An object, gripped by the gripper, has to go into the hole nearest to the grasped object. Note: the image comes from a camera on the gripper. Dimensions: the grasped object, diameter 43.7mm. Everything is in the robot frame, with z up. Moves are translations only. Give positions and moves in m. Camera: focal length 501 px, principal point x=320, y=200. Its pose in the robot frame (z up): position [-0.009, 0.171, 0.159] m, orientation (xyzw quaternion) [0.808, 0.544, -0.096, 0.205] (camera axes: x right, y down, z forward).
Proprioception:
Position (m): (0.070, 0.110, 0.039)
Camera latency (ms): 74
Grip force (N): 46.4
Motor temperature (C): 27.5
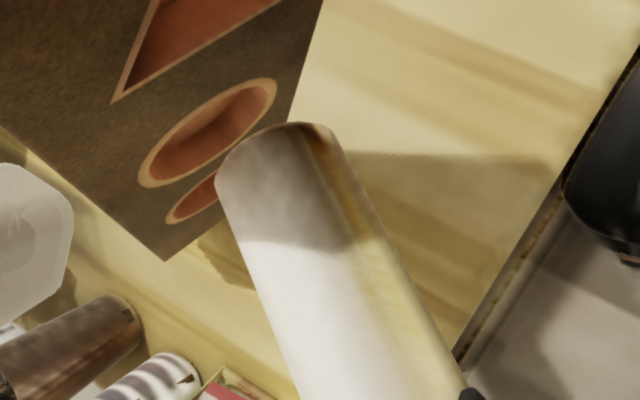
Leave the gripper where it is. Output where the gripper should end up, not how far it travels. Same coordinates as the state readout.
(0.070, 0.110, 0.039)
